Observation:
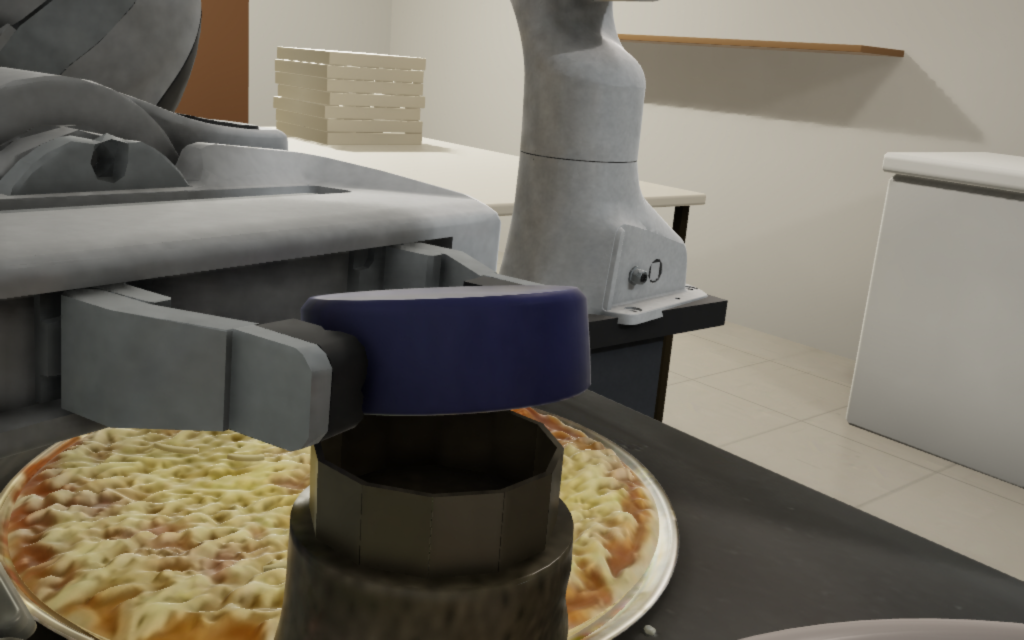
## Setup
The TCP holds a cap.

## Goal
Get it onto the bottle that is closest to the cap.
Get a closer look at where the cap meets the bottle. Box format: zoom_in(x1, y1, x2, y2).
zoom_in(160, 100, 690, 630)
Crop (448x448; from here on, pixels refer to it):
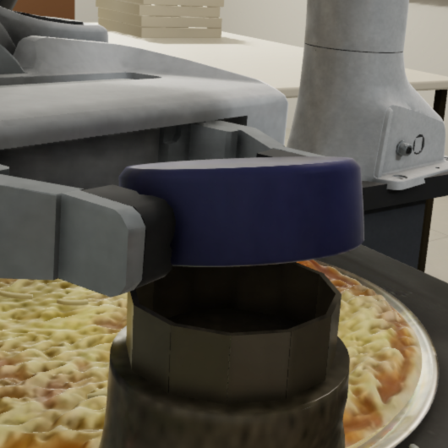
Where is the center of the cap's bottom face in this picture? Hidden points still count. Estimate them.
(244, 246)
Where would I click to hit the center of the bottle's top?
(235, 287)
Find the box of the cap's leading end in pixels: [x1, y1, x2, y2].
[121, 230, 363, 267]
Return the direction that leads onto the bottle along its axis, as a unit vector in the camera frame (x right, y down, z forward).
[-0.08, 0.96, 0.27]
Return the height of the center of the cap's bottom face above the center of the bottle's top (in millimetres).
10 mm
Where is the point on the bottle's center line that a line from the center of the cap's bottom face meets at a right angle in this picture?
(238, 248)
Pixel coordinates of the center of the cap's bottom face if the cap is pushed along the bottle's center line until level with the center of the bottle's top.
(241, 285)
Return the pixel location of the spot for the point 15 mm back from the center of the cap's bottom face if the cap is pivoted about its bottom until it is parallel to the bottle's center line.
(247, 185)
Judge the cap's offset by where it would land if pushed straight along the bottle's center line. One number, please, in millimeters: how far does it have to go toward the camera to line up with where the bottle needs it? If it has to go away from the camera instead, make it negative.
+2 mm
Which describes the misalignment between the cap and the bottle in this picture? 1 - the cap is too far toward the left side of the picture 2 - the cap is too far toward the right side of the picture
2
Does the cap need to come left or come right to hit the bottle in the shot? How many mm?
Left, 1 mm
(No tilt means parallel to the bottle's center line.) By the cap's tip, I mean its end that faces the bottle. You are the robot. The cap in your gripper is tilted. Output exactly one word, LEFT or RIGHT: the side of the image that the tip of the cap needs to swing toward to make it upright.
LEFT
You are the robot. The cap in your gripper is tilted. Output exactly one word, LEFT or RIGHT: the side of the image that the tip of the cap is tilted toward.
RIGHT
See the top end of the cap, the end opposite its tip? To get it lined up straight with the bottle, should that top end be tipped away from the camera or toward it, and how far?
Toward the camera, 12 degrees.
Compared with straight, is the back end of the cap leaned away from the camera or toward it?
Away from the camera
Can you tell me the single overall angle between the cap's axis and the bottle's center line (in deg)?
13°
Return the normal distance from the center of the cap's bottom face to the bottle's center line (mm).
2 mm
